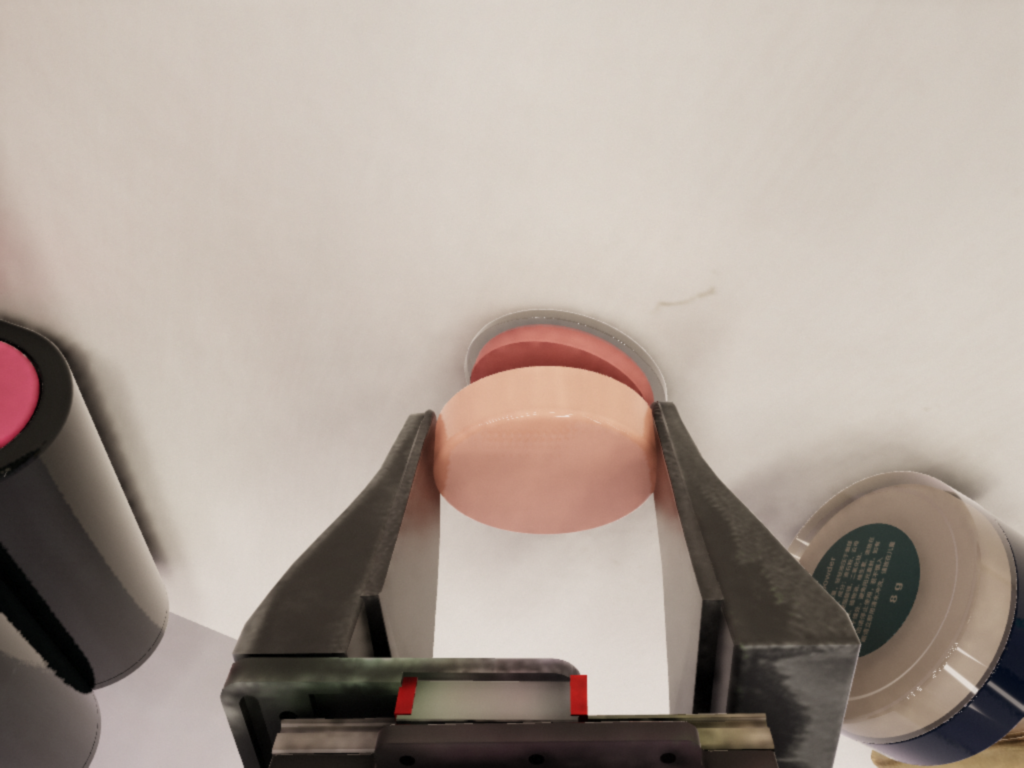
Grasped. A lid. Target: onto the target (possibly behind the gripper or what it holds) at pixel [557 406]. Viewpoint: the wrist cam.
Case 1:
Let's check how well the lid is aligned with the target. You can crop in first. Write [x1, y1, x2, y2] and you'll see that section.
[330, 240, 730, 640]
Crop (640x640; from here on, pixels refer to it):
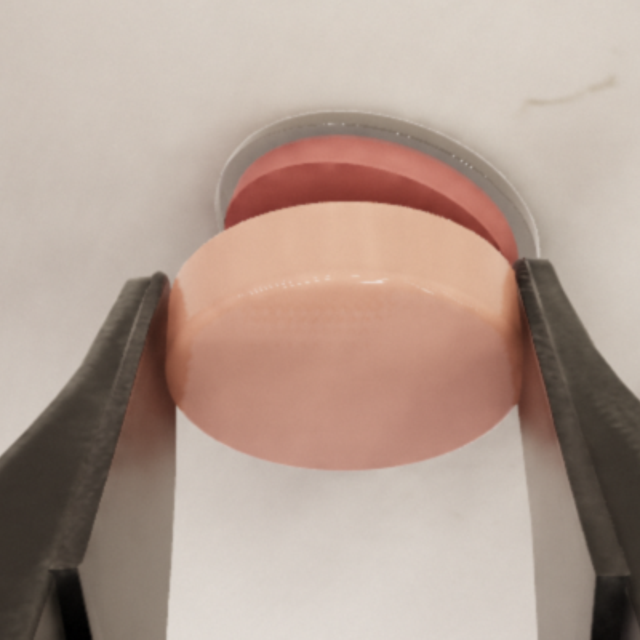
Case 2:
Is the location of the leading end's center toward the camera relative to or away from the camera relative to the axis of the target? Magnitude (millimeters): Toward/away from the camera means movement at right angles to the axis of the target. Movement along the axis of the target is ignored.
away, 0.4 mm
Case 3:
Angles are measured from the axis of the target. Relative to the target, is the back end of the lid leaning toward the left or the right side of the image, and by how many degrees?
Toward the right side, 15 degrees
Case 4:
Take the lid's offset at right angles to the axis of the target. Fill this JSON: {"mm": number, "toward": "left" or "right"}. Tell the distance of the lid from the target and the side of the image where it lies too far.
{"mm": 0.6, "toward": "left"}
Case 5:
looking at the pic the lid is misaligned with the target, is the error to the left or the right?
to the left
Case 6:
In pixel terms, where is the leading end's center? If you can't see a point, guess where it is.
(345,313)
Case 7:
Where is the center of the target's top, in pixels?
(364,266)
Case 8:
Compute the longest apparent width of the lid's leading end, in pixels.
353 px
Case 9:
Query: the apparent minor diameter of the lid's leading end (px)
204 px
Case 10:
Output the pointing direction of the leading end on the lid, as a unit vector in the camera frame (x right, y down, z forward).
[0.01, -0.78, 0.63]
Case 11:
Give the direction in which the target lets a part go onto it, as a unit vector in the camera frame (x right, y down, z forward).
[0.28, -0.74, 0.61]
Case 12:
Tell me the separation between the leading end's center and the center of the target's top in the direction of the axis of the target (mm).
9.7 mm
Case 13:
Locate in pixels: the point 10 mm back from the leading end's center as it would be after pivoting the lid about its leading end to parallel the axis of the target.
(328,364)
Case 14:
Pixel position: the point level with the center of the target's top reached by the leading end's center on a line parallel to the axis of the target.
(360,267)
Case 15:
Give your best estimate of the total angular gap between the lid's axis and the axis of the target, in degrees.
15°
